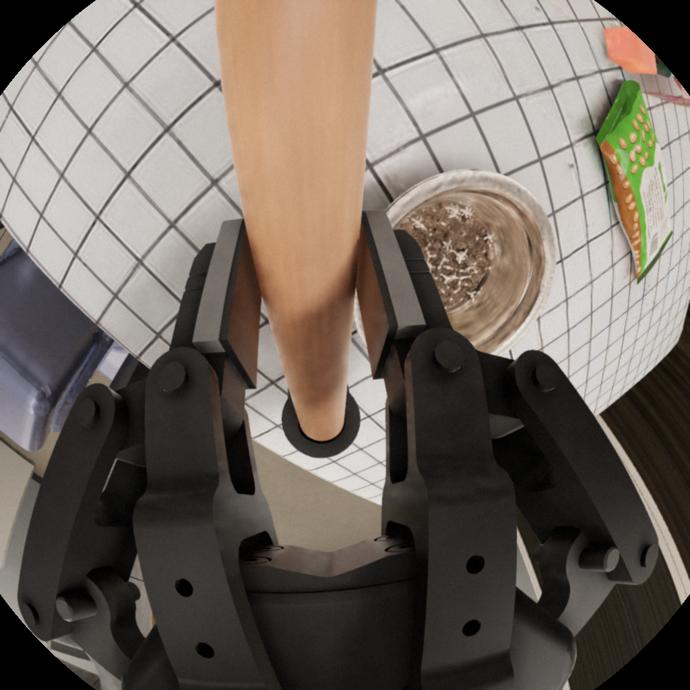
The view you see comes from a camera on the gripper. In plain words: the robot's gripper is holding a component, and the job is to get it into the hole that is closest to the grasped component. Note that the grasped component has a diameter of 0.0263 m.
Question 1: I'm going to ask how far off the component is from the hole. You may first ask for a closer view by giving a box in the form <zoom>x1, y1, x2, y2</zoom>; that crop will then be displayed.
<zoom>230, 320, 400, 490</zoom>
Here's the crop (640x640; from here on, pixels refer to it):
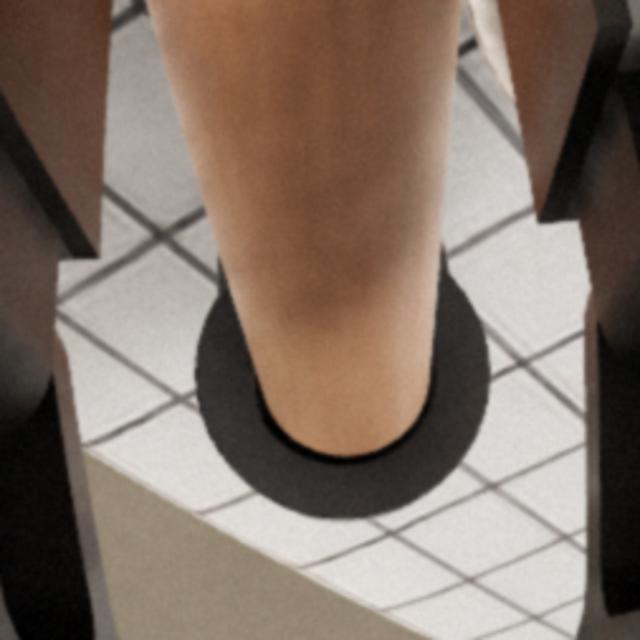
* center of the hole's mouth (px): (342, 370)
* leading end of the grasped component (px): (346, 380)
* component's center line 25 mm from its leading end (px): (339, 320)
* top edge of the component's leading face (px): (348, 305)
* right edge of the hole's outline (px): (437, 372)
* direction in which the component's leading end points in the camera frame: [-0.03, 0.56, 0.83]
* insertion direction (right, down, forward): [-0.07, 0.39, 0.92]
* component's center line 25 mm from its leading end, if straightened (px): (345, 353)

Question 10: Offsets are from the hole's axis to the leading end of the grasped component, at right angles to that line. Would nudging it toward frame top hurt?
No

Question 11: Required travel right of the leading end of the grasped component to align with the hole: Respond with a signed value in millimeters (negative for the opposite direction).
-1

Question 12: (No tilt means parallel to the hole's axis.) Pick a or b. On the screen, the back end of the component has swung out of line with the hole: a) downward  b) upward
b

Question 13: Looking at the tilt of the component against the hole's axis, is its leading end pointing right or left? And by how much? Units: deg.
2° right

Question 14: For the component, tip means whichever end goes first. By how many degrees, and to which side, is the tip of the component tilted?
2° to the right
